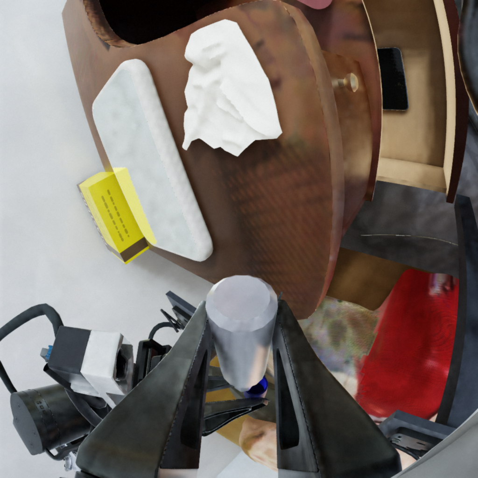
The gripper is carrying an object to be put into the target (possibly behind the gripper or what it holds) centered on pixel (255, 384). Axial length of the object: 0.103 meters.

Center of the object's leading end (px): (243, 383)
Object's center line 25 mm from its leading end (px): (242, 371)
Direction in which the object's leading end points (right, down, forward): [0.02, 0.77, 0.63]
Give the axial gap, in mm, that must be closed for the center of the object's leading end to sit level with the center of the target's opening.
Hard to tell at this size: roughly 1 to 20 mm. A closer look would help.
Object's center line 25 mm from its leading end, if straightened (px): (242, 371)
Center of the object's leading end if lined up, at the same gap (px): (255, 382)
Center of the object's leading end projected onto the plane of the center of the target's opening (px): (243, 385)
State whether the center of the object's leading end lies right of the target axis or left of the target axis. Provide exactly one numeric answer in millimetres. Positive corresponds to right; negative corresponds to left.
-8.7
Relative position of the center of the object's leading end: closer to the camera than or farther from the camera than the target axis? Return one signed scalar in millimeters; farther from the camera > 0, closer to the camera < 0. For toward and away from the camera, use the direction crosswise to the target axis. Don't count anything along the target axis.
-0.9
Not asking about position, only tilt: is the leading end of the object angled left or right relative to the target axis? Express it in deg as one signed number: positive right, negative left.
0
